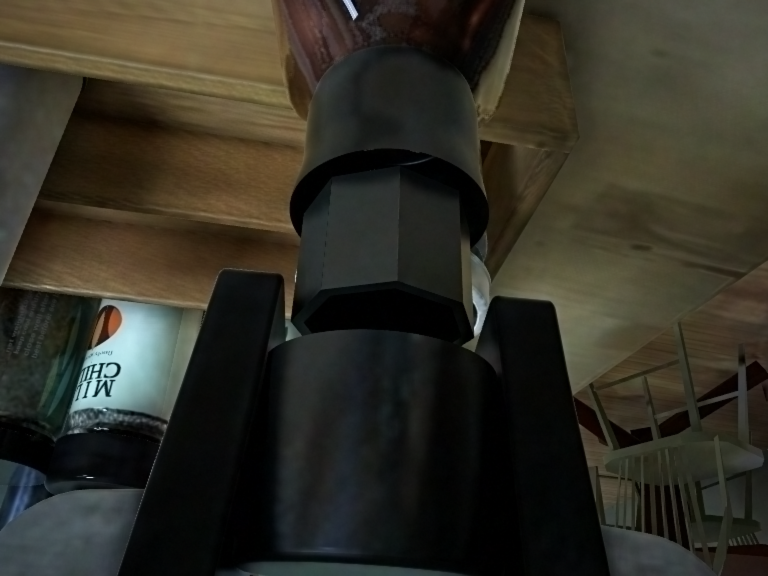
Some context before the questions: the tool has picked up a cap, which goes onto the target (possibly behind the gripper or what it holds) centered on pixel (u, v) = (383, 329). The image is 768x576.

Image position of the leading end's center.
(379, 378)

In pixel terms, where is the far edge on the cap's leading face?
(377, 413)

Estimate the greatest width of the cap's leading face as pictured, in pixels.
236

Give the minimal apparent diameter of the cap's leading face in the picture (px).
84

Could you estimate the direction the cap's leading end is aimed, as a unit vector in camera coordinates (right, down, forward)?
[0.06, -0.88, 0.47]

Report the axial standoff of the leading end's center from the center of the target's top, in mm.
6.5

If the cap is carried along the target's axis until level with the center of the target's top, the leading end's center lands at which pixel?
(381, 327)

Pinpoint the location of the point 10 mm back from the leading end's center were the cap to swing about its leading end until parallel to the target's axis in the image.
(375, 468)

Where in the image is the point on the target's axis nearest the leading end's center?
(381, 380)

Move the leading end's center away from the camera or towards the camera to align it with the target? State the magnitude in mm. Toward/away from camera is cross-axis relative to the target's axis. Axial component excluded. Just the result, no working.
0.6 mm away

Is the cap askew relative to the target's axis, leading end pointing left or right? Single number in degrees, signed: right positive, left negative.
1

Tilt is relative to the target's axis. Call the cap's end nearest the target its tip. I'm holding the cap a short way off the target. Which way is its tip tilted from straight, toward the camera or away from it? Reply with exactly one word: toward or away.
toward

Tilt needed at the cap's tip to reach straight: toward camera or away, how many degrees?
Away, 3°

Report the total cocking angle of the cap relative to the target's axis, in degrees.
4
